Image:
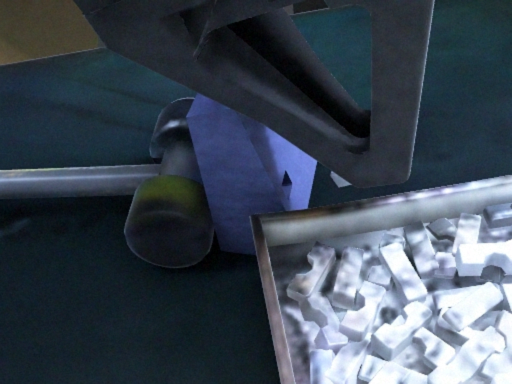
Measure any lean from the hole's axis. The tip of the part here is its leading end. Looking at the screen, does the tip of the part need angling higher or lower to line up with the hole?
Higher
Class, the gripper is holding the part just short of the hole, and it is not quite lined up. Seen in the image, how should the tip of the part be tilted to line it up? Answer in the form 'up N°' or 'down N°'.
up 6°
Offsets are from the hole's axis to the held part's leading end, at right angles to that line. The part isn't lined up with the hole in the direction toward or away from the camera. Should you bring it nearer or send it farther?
Farther
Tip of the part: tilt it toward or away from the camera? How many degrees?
Toward, 11°
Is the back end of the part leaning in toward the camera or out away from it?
toward
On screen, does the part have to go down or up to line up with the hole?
Down
